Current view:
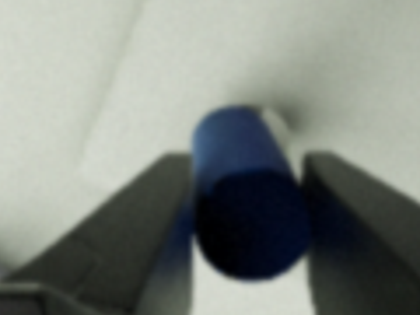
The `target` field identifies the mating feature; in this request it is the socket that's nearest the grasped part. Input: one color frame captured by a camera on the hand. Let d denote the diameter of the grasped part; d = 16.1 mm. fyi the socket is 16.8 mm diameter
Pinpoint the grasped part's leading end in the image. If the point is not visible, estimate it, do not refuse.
(231, 146)
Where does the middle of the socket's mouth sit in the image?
(250, 145)
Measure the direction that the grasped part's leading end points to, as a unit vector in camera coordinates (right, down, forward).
[-0.02, -0.26, 0.97]
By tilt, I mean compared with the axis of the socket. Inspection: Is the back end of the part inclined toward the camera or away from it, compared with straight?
The back end is inclined 8° toward the camera.
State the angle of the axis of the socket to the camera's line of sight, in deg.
19°
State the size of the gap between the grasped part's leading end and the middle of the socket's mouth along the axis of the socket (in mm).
7 mm
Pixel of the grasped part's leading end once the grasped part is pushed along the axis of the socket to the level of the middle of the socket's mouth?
(236, 134)
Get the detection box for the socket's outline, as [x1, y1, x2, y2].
[209, 105, 291, 183]
